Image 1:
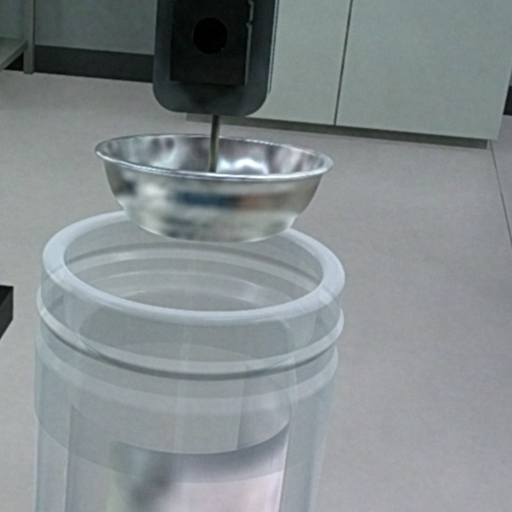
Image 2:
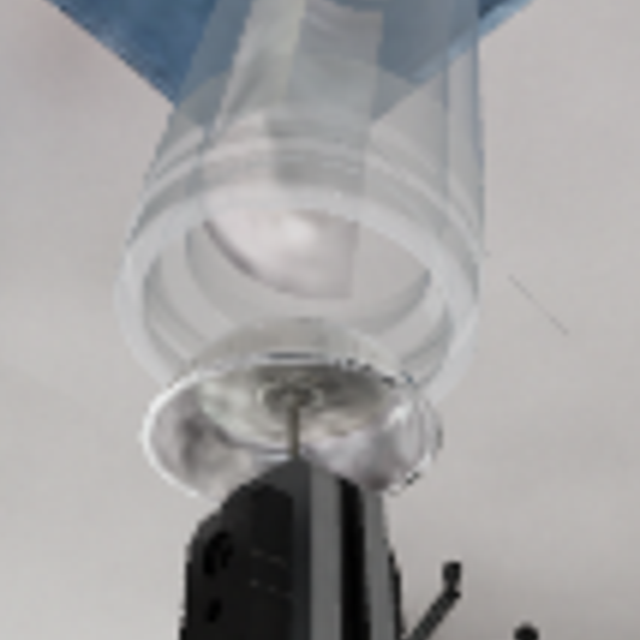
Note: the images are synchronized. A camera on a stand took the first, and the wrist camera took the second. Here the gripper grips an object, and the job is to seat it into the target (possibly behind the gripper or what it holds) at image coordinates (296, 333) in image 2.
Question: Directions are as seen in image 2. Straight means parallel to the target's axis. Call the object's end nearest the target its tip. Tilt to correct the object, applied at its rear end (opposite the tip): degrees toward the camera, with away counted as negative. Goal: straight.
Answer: 3.5°

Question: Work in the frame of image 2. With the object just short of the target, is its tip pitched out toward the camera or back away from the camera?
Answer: Out toward the camera

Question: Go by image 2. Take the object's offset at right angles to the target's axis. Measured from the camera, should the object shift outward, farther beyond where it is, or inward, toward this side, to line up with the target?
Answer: Inward

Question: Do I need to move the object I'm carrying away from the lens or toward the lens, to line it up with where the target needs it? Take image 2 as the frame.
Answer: I need to move it toward the lens.

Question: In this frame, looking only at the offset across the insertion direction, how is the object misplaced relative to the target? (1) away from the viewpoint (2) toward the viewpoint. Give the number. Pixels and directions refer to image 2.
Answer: 1

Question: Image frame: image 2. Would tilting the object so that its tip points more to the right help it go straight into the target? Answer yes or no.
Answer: yes

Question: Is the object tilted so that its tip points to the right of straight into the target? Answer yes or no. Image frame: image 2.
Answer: no
